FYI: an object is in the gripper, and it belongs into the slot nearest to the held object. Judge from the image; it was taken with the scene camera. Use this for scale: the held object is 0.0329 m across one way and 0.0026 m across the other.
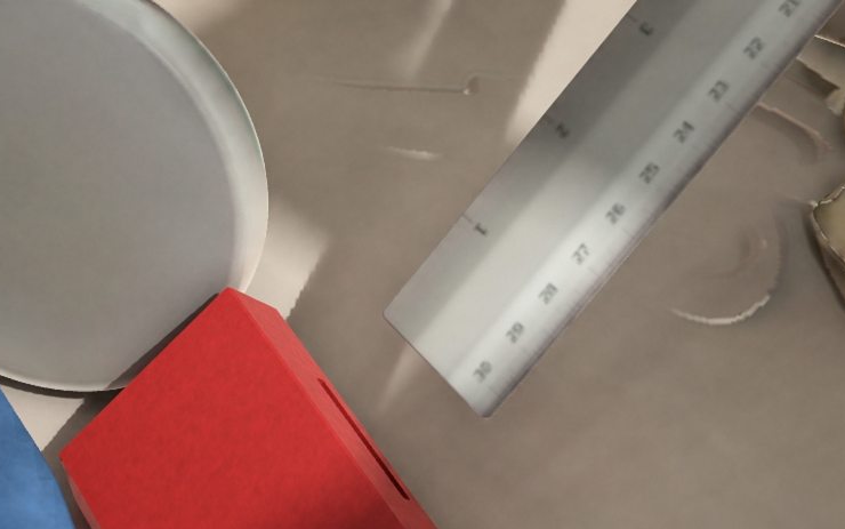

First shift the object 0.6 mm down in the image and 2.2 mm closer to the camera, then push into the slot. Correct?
No. That move goes the wrong way. Swing the object's rear end 7° down in the image, pivoting on its leading end. Twist it 2° clockwise, as seen from its rear end. Move the object 0.6 mm down in the image and 2.2 mm farther from the camera. Then push it straight in.
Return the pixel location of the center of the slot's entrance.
[362, 437]
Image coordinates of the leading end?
[432, 367]
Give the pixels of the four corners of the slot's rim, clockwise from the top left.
[315, 376], [323, 380], [411, 500], [403, 498]
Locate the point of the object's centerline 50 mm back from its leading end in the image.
[593, 173]
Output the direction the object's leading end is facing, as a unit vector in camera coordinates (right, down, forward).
[-0.63, 0.77, 0.15]
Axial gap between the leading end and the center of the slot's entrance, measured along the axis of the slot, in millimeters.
21.0 mm
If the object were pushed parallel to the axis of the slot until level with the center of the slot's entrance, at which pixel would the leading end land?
[358, 437]
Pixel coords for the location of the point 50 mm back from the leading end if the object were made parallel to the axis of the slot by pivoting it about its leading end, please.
[615, 194]
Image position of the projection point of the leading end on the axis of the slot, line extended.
[435, 367]
